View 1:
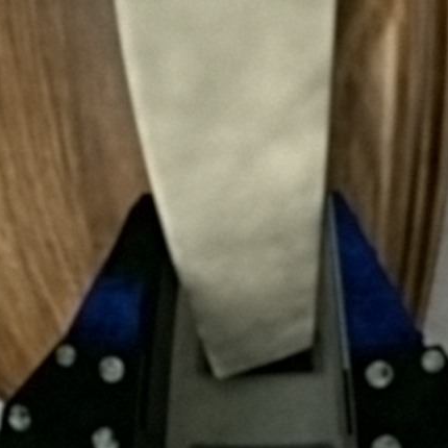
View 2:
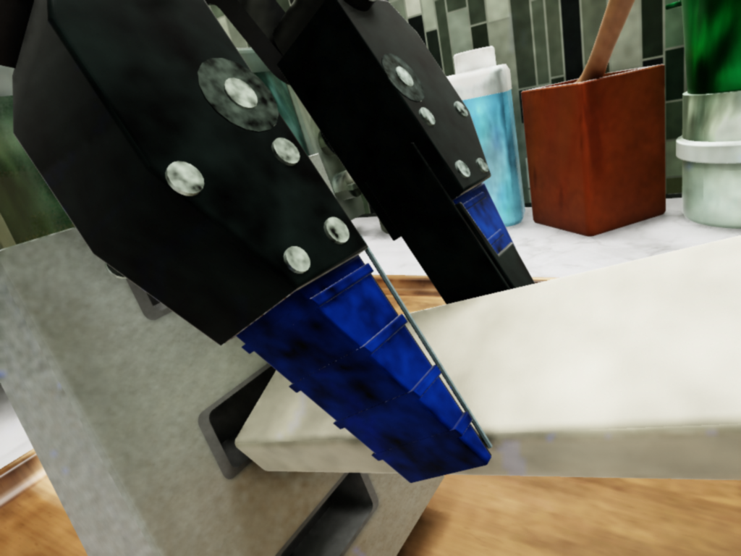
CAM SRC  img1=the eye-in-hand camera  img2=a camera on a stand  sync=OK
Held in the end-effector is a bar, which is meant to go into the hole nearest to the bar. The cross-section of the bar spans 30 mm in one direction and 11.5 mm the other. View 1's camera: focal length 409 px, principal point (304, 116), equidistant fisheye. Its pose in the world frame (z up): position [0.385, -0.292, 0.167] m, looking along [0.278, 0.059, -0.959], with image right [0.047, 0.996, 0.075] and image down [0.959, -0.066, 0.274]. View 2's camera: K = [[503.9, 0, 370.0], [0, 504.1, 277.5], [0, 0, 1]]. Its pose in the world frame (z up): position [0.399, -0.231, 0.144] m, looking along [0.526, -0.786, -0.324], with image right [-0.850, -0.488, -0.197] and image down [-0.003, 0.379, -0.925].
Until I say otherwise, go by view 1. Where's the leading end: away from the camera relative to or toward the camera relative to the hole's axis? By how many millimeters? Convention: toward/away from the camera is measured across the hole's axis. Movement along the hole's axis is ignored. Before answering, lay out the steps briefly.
View 1: leading end at (259, 348), hole at (259, 353)
View 2: leading end at (279, 401), hole at (271, 400)
Let g be the gap along the axis, d the offset away from view 1's camera, and s the offset to the right in view 1
s ≈ 0.2 mm
In view 1 it looks 1.6 mm out along the axis: 0.49 g + 0.87 d = 1.6
In view 2 it looks 0.3 mm across the axis (down is positive): 0.78 d + 0.63 s = 0.3
Solving: g = 2.9 mm, d = 0.2 mm
=> away, 0.2 mm
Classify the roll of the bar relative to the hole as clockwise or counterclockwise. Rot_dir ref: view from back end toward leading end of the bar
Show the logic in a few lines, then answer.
Across its leading end, its midline runs from (211, 364) to (305, 332)
Matched to the hole, that would run from (209, 348) to (310, 347)
So it's rolled about 21° counterclockwise
=> counterclockwise
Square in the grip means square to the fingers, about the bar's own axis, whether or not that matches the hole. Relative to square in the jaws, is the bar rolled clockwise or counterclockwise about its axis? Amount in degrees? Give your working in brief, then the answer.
Across its leading end, its midline runs from (211, 364) to (305, 332)
Square in the fingers, that would run from (209, 347) to (310, 347)
So it's rolled about 22° counterclockwise
=> counterclockwise, 22 degrees
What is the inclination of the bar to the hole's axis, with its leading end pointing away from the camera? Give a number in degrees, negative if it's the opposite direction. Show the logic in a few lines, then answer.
If it were straight, the bar would be seen about 30° from end-on
It's seen about 26° from end-on
Its back end leans 30 - 26 = 4° toward the camera, so its leading end points away from the camera
=> 4
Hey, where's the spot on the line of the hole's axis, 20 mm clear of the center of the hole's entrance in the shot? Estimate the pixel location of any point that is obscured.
(254, 318)
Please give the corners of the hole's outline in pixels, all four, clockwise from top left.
(207, 334), (312, 332), (316, 371), (203, 373)
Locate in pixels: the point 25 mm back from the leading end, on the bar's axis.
(253, 306)
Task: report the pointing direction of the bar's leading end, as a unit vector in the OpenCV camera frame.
[-0.02, 0.85, 0.52]
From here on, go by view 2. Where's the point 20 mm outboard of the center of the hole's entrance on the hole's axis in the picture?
(332, 398)
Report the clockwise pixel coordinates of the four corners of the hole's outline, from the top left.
(206, 414), (303, 341), (323, 389), (234, 471)
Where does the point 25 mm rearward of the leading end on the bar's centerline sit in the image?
(356, 392)
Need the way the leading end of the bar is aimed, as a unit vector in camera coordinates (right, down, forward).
[-0.74, 0.23, 0.63]
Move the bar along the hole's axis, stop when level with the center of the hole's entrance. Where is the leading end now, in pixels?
(271, 401)
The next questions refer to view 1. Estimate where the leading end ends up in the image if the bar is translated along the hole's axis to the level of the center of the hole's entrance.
(260, 353)
